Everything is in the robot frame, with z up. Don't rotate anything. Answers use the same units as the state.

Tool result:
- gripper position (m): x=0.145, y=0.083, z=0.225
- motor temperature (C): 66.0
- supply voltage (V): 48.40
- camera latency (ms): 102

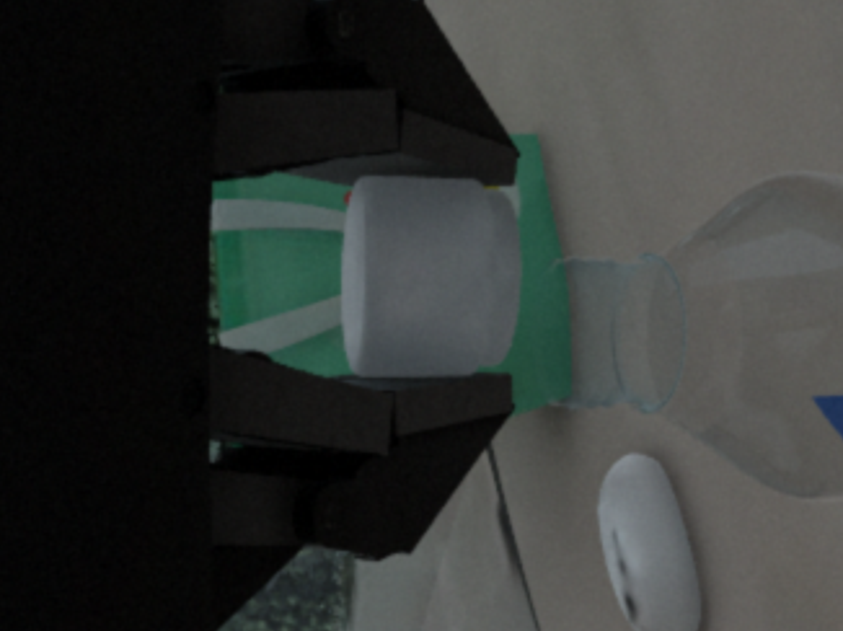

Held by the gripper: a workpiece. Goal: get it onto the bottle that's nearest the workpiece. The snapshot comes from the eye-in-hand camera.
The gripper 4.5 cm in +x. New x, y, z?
x=0.190, y=0.083, z=0.225
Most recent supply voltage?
48.40 V
